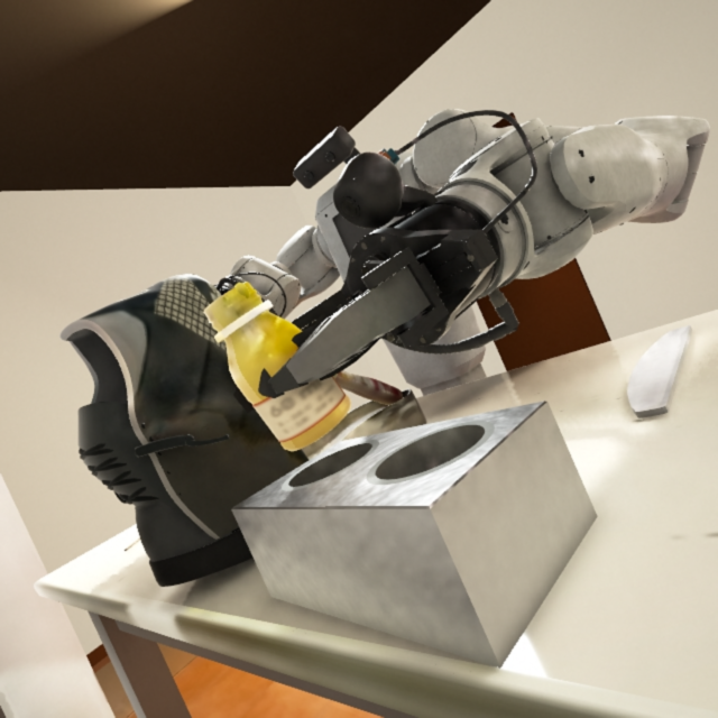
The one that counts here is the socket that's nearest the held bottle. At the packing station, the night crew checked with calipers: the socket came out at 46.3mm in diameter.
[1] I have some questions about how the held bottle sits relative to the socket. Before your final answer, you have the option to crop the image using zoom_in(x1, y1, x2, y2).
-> zoom_in(100, 240, 430, 570)
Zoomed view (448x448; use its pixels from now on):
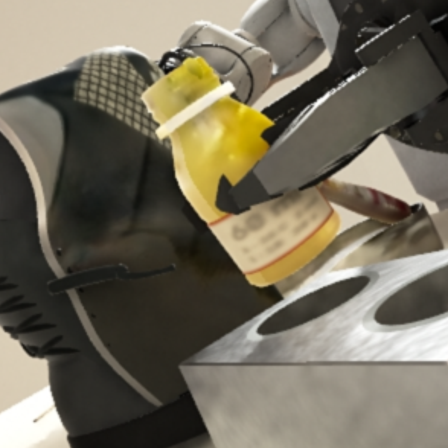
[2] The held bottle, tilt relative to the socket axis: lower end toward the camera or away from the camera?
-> Away
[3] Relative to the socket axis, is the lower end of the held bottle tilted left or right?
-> Right
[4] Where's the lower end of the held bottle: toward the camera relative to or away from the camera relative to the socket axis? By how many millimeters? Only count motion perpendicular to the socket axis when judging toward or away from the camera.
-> Can't tell exactly from this view: probably between 5.0 mm toward and 7.0 mm away. A closer look or another angle would help.
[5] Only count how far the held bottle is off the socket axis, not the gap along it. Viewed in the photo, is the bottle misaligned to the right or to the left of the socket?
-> Right
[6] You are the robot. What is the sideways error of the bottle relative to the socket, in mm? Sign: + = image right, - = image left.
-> +2.8 mm
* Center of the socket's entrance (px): [313, 303]
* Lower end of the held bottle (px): [299, 255]
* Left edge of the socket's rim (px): [256, 331]
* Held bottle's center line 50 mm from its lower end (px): [221, 146]
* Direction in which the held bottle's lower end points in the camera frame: [0.56, 0.81, 0.16]
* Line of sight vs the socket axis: 78°
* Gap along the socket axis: 18.8 mm
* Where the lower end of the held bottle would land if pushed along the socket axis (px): [320, 300]
